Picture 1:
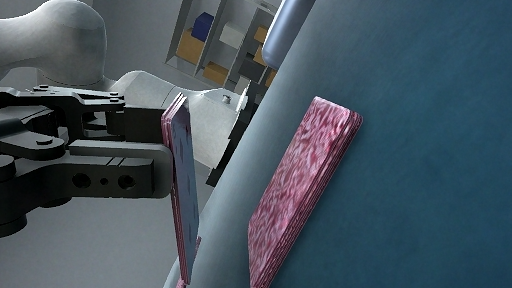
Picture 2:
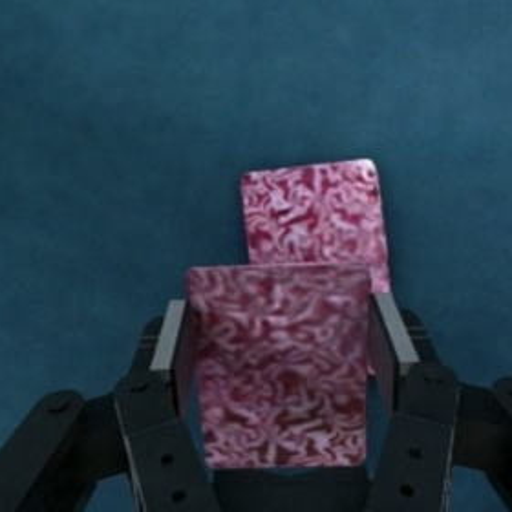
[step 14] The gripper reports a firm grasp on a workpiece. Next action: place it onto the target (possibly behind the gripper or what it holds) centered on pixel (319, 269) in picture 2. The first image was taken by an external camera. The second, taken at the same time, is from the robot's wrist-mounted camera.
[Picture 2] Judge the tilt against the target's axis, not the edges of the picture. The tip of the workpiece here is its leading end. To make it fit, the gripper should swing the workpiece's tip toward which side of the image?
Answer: Right
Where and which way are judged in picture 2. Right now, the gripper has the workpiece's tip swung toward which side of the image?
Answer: Left
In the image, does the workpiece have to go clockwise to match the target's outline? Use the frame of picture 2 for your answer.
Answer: No.
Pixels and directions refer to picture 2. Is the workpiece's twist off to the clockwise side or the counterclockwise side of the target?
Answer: clockwise
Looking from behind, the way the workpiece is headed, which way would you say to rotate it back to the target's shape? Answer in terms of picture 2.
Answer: Counterclockwise.
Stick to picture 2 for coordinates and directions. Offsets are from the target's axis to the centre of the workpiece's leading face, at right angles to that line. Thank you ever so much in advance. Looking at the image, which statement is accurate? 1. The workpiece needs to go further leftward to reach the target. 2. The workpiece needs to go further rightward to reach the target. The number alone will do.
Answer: 2
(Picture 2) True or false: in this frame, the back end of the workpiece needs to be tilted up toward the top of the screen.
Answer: True
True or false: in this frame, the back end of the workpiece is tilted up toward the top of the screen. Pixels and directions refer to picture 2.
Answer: False
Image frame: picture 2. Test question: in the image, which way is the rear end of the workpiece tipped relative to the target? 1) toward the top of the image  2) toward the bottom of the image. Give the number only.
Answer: 2
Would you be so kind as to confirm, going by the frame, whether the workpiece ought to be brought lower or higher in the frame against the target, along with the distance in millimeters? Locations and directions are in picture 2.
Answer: Higher, 29.1 mm
